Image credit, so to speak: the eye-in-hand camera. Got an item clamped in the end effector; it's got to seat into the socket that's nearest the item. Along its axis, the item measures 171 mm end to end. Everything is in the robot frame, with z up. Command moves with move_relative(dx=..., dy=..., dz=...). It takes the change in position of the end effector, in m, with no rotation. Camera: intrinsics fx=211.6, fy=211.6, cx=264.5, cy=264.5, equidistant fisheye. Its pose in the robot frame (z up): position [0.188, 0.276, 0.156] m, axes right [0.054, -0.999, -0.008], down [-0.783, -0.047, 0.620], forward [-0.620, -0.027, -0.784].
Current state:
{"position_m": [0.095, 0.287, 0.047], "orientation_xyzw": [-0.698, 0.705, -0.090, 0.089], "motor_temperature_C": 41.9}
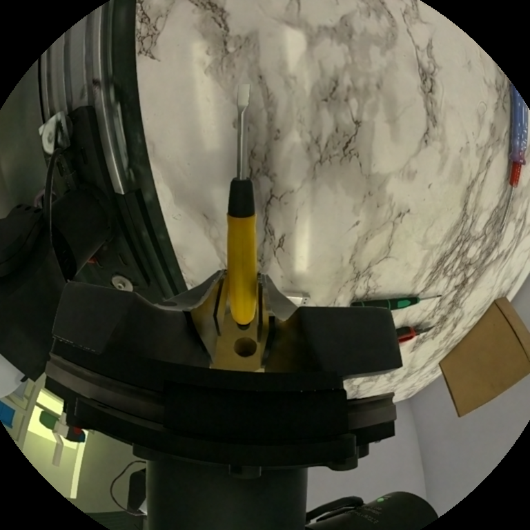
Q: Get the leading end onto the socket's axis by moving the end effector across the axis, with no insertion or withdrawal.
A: move_relative(dx=0.000, dy=-0.001, dz=0.003)

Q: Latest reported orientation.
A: [-0.698, 0.705, -0.090, 0.089]
